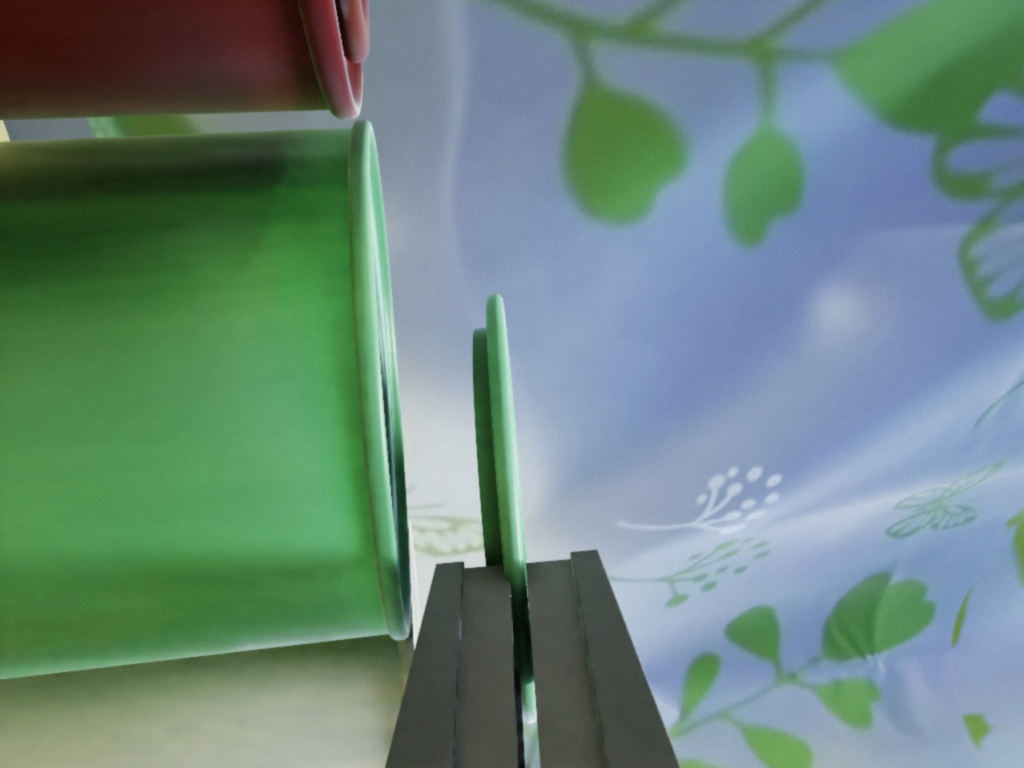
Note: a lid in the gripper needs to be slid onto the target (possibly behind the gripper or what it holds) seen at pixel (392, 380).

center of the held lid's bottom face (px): (490, 502)
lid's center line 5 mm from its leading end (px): (513, 500)
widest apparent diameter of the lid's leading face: 359 px
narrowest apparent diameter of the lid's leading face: 17 px
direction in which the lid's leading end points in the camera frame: [-1.00, 0.09, 0.01]
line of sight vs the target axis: 88 degrees
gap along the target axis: 18.8 mm
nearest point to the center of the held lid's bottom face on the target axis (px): (481, 373)
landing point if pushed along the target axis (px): (402, 510)
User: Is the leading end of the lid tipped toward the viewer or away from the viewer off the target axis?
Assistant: away
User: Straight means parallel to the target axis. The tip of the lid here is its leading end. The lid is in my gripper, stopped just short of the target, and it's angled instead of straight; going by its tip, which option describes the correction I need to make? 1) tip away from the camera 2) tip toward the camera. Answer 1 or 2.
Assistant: 2
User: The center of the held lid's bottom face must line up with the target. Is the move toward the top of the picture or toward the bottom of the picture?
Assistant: up
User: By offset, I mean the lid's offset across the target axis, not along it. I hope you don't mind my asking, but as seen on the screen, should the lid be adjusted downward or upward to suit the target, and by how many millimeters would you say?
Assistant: Upward, 27.3 mm
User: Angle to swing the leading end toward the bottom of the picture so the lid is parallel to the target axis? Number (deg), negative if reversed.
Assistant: 0
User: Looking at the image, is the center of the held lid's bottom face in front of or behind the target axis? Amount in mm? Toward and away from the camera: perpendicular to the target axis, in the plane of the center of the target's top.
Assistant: Hard to tell from this view: somewhere between 4.0 mm in front and 7.0 mm behind. A closer look or another angle would help.
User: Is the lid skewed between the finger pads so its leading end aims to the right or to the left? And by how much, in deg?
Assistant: 90 degrees left
